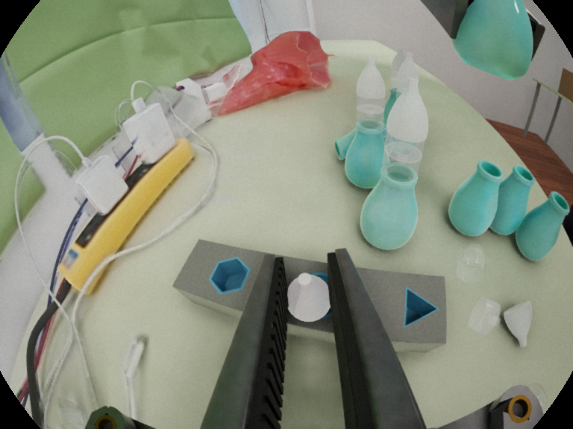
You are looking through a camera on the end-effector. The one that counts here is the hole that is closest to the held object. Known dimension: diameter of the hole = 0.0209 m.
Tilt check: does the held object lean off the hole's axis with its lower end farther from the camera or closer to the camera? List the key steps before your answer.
If it were straight, the held object would be seen about 21° from end-on
It's seen about 17° from end-on
Its tail end leans 21 - 17 = 4° closer to the camera, so its lower end points farther from the camera
So: Farther

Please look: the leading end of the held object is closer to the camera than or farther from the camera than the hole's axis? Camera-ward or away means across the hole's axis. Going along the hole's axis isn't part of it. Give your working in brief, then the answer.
Lower end at [309, 300], hole at [318, 294]
Gap along the axis ≈ 2.8 mm
Pushed straight in, it lands at [309, 303]
Its miss has a component of 7.0 px closer to the camera
Scale that way ≈ 1.99 px/mm
Offset = 7.0 / 1.99 = 3.5 mm
So: Closer
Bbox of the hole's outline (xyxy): [295, 274, 340, 316]
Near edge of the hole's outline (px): [320, 316]
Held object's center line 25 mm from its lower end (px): [305, 279]
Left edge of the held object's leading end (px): [287, 303]
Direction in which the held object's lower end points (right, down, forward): [0.15, 0.63, 0.76]
